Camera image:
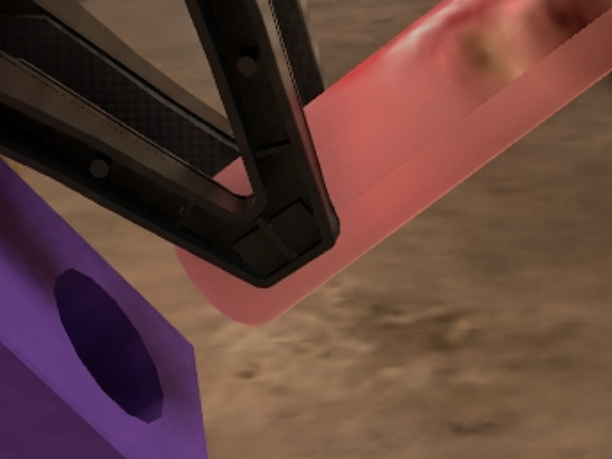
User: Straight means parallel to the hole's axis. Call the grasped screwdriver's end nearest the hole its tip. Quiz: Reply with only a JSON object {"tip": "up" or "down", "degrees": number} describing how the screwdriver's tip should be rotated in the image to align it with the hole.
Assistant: {"tip": "up", "degrees": 4}
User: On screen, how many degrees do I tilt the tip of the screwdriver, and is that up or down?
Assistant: 4°, up
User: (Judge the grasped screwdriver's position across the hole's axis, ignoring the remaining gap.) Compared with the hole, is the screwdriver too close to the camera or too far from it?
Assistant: Too far
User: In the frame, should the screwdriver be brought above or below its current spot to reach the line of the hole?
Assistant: Below
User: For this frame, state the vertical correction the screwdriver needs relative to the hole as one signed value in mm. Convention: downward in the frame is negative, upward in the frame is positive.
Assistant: -0.7 mm
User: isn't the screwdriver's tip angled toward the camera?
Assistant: no
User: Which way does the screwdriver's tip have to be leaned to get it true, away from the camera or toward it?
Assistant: Toward
